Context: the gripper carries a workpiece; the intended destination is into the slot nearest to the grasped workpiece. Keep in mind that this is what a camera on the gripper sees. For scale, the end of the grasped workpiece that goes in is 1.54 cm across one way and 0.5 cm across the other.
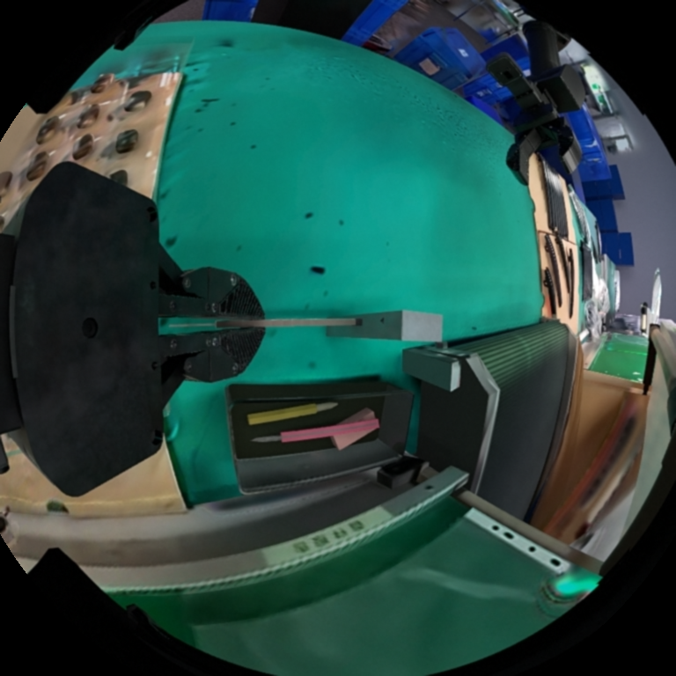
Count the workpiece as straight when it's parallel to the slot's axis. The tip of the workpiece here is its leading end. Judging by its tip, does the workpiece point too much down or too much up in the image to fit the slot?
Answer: up
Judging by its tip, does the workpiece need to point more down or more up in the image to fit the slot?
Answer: down
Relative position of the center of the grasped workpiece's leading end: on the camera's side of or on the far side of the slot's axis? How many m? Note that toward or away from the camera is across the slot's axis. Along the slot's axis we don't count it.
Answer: Far side, 0.0027 m
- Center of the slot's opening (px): (356, 321)
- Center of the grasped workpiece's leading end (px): (351, 321)
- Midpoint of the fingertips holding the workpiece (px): (250, 323)
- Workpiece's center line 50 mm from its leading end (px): (294, 322)
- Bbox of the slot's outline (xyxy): [351, 317, 362, 326]
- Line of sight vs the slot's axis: 59°
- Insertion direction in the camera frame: [0.89, 0.03, 0.45]
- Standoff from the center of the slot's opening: 0.0033 m
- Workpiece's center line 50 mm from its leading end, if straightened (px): (295, 318)
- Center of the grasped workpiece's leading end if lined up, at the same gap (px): (353, 321)
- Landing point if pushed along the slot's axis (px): (355, 322)
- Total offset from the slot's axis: 0.0027 m
